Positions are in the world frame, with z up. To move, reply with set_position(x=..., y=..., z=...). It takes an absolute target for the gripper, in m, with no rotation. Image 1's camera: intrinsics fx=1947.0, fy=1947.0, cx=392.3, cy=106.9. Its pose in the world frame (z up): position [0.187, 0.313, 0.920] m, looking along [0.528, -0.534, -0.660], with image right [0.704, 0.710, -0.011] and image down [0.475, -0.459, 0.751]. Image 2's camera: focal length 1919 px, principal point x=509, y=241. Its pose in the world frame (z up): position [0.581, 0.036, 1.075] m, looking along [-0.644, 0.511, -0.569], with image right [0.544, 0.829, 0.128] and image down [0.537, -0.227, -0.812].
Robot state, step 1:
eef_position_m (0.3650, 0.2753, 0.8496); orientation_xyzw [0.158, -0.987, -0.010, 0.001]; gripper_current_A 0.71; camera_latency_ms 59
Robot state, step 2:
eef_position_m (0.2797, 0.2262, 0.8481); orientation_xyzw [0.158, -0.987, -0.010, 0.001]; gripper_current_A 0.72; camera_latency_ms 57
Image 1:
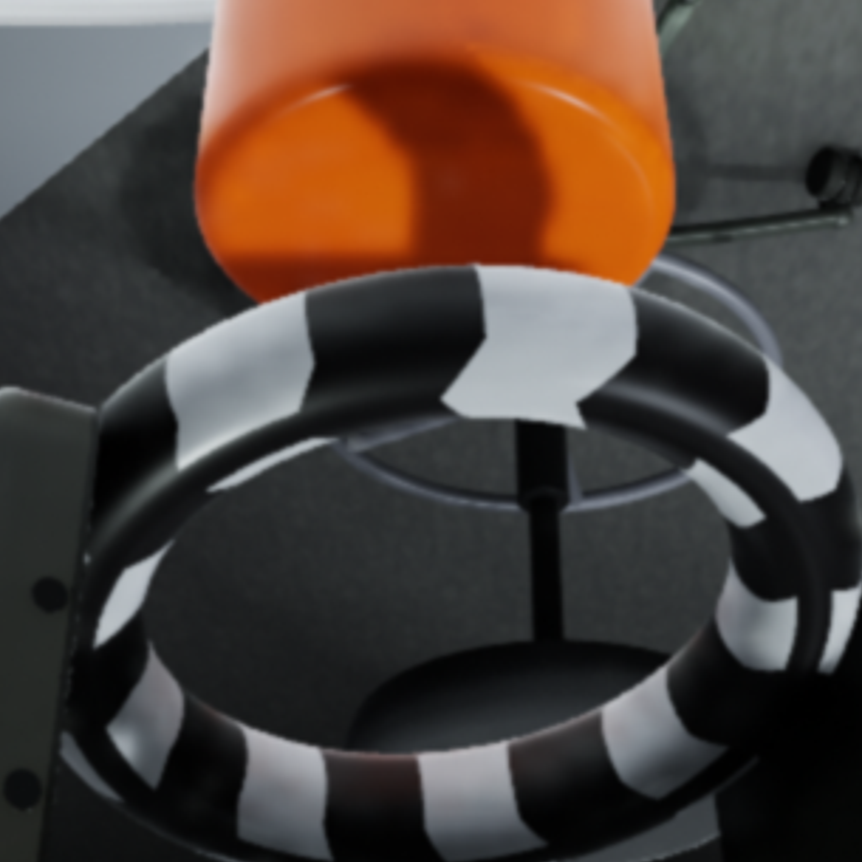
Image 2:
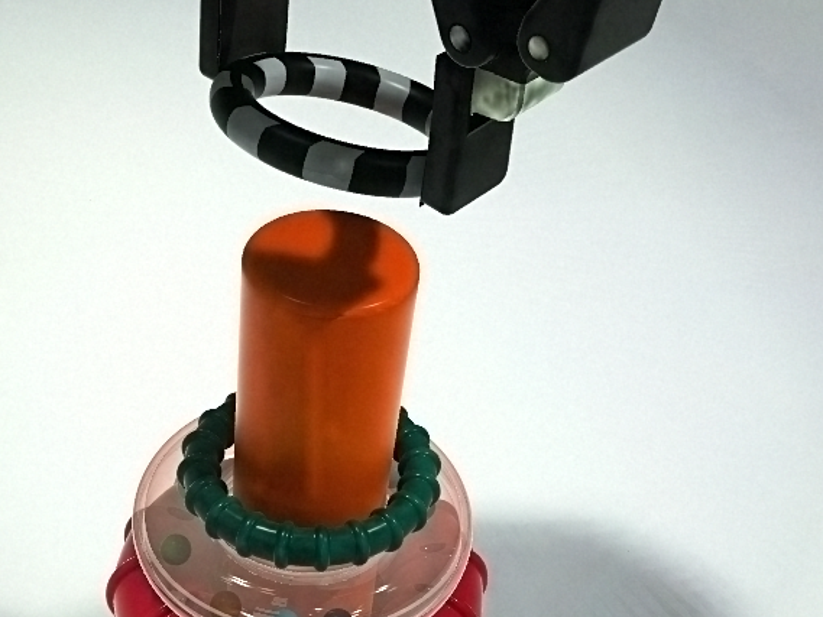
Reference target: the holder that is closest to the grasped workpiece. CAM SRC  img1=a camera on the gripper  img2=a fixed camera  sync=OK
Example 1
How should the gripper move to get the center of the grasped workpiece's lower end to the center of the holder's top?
set_position(x=0.2804, y=0.2260, z=0.8187)
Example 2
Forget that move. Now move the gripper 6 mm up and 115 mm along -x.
set_position(x=0.1647, y=0.2262, z=0.8541)
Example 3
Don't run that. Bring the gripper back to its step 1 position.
set_position(x=0.3650, y=0.2753, z=0.8496)
